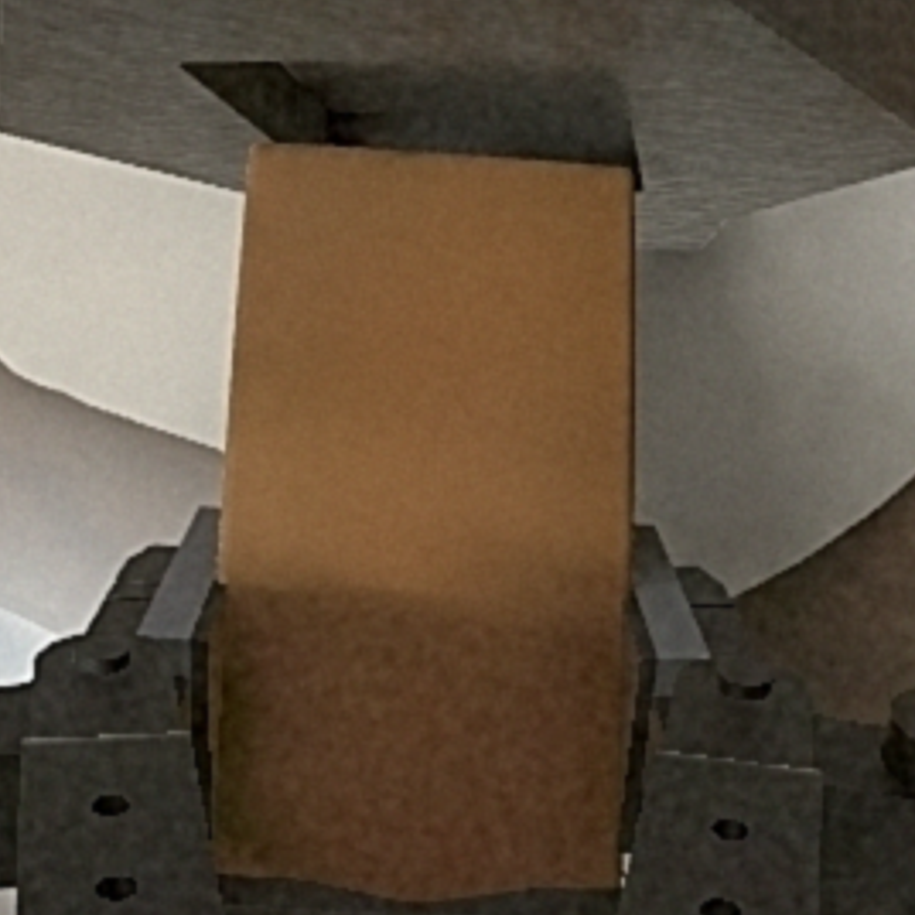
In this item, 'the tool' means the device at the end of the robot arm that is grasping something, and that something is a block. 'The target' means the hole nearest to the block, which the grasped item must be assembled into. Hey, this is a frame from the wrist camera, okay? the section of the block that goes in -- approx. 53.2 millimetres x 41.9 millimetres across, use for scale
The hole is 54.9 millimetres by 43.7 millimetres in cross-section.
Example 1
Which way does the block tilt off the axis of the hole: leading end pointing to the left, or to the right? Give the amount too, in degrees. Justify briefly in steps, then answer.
Leading end at (438, 228)
50 mm back along its center line: (409, 632)
If it were straight, that would be at (408, 629)
The difference has a component of 1.1 px to the right
At about 8.3 px/mm, that's 1.1 / 8.3 = 0.1 mm
Its rear end leans asin(0.1 / 50) = 0° that way
So: 0°

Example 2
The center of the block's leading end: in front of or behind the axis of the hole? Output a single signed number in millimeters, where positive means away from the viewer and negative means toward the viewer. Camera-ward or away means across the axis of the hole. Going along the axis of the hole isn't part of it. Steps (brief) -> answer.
Leading end at (438, 228), hole at (442, 134)
Gap along the axis ≈ 7.9 mm
Pushed straight in, it lands at (442, 167)
Its miss has a component of 32.5 px away from the viewer
Scale that way ≈ 1.93 px/mm
Offset = 32.5 / 1.93 = 16.8 mm
So: 16.8

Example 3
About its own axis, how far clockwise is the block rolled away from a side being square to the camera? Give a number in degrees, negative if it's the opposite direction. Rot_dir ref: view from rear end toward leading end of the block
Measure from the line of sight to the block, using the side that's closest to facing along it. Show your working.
Across its leading end, its midline runs from (273, 218) to (603, 241)
Square to the camera, that would run from (272, 217) to (603, 241)
So it's rolled about 0°
So: 0

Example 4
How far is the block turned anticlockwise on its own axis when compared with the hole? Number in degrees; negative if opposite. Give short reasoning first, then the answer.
Across its leading end, its midline runs from (273, 218) to (603, 241)
Matched to the hole, that would run from (279, 229) to (604, 230)
So it's rolled about 11° clockwise
So: -11

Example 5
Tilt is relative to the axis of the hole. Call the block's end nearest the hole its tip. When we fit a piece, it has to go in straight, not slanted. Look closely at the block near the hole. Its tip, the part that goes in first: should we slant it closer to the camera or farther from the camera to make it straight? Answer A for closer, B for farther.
A

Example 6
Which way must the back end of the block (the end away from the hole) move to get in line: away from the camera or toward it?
Away from the camera

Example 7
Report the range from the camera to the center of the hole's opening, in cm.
15.4 cm

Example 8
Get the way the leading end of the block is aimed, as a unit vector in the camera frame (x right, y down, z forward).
[0.07, -0.97, 0.24]

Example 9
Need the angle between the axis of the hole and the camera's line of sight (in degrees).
76°

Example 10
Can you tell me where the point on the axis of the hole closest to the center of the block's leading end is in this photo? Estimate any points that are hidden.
(437, 202)
